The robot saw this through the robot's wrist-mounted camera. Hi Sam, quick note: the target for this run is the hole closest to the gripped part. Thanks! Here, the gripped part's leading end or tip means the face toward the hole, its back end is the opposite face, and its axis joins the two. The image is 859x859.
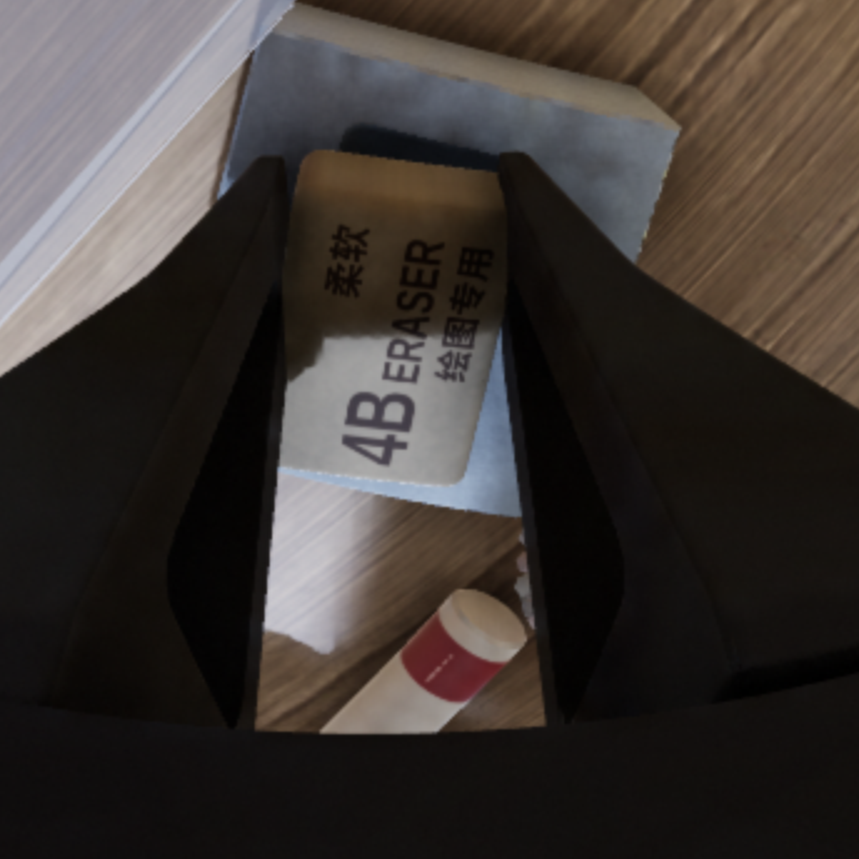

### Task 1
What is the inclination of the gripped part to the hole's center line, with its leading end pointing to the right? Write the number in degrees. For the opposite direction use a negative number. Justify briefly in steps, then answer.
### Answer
Leading end at (385, 298)
10 mm back along its center line: (384, 339)
If it were straight, that would be at (385, 334)
The difference has a component of 1.5 px to the left
At about 8.8 px/mm, that's 1.5 / 8.8 = 0.2 mm
Its back end leans asin(0.2 / 10) = 1° that way, so its leading end points to the right
=> 1
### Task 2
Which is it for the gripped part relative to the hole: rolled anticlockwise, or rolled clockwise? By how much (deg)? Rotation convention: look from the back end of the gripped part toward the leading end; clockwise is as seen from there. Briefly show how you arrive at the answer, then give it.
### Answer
Across its leading end, its midline runs from (285, 284) to (483, 309)
Matched to the hole, that would run from (287, 274) to (481, 318)
So it's rolled about 6° anticlockwise
=> 6° anticlockwise
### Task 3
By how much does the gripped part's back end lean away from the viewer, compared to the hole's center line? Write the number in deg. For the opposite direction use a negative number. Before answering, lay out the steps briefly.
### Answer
Leading end at (385, 298)
10 mm back along its center line: (384, 339)
If it were straight, that would be at (385, 334)
The difference has a component of 5.6 px away from the viewer
At about 7.52 px/mm, that's 5.6 / 7.52 = 0.7 mm
Its back end leans asin(0.7 / 10) = 4° that way, so its leading end points toward the viewer
=> 4
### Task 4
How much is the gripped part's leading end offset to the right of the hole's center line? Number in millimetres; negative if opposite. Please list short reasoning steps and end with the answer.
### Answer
Leading end at (385, 298), hole at (407, 288)
Gap along the axis ≈ 2.7 mm
Pushed straight in, it lands at (384, 289)
Its miss has a component of 22.7 px to the left
Scale that way ≈ 7.98 px/mm
Offset = 22.7 / 7.98 = 2.8 mm
=> -2.8
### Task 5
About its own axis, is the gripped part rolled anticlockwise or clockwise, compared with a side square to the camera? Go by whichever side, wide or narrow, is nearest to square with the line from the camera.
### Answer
Clockwise
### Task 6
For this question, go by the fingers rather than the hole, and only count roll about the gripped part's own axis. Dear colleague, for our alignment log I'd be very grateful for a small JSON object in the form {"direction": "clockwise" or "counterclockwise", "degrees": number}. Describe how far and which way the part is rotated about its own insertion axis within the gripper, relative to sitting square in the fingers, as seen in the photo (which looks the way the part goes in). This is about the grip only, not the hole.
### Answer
{"direction": "clockwise", "degrees": 10}
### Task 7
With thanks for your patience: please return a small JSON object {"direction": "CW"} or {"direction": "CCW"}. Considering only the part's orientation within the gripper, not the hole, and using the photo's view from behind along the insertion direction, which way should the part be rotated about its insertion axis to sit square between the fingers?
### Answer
{"direction": "CCW"}
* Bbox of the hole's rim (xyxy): [270, 118, 552, 435]
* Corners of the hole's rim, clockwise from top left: (347, 118), (552, 167), (461, 435), (270, 393)
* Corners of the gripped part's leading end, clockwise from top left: (305, 142), (512, 170), (456, 430), (268, 406)
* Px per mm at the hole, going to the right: 8.0
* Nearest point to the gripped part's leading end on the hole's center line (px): (408, 297)
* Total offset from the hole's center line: 2.8 mm
